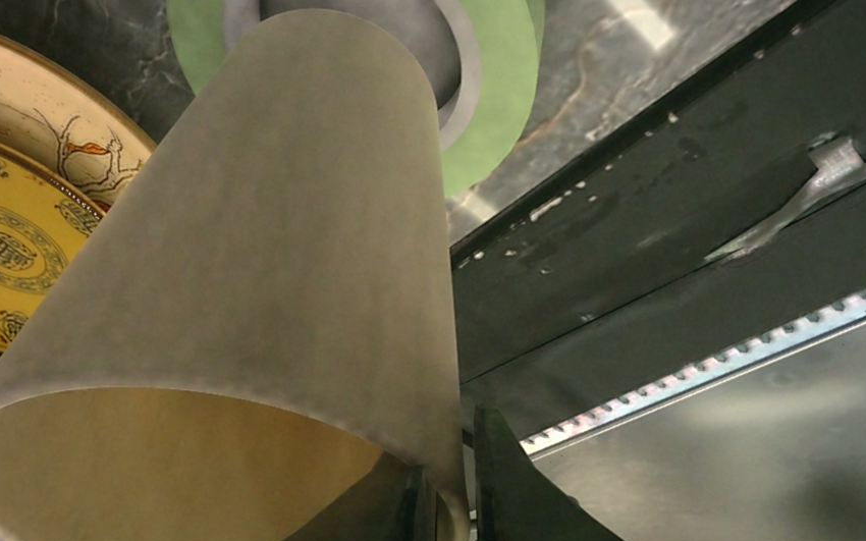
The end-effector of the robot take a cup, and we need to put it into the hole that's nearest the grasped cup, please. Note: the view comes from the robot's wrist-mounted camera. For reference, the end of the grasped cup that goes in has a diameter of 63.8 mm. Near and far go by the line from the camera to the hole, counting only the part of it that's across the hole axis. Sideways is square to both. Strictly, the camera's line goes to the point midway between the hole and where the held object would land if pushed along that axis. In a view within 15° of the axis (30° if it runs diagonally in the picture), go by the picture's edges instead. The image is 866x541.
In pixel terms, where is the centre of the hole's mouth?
[351, 65]
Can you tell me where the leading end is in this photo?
[333, 107]
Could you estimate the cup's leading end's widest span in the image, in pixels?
215 px
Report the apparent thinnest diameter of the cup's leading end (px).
174 px
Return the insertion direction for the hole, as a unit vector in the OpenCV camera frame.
[0.13, -0.75, 0.65]
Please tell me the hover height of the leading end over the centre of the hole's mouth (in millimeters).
10.7 mm
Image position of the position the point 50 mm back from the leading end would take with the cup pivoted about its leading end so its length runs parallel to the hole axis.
[281, 221]
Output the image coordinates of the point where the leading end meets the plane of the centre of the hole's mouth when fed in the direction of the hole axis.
[342, 87]
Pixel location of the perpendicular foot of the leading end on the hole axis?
[342, 85]
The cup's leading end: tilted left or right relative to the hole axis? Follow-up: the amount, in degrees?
left, 5.1°
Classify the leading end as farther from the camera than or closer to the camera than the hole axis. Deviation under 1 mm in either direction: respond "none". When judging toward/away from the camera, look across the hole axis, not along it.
farther
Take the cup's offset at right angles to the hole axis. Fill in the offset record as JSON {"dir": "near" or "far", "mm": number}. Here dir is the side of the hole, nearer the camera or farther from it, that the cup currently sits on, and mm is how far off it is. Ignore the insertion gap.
{"dir": "far", "mm": 8.4}
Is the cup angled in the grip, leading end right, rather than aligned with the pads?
yes
